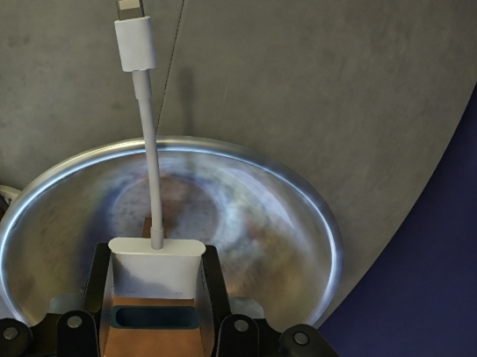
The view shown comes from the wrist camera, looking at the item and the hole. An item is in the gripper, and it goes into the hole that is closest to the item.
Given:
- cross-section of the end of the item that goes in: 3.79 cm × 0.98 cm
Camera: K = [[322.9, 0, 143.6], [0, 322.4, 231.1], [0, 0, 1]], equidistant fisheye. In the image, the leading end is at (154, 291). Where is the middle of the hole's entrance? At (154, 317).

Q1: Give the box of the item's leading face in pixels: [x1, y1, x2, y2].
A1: [111, 282, 197, 300]
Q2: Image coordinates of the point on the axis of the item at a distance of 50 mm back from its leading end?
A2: (159, 198)
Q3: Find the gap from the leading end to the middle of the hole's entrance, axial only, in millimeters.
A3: 27.4 mm
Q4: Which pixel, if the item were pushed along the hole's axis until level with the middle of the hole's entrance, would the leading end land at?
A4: (153, 325)
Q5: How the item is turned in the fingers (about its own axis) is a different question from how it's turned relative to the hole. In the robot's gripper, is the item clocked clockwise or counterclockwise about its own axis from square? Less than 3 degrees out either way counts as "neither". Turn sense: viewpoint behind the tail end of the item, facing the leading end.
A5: neither
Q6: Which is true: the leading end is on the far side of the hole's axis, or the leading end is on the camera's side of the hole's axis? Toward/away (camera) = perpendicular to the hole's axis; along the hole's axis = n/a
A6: Camera's side
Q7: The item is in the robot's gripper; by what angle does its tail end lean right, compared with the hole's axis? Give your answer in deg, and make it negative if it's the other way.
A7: +1
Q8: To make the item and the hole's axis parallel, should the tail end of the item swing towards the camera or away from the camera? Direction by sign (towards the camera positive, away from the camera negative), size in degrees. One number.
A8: -1
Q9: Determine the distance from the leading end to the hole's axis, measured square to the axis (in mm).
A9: 4.9 mm
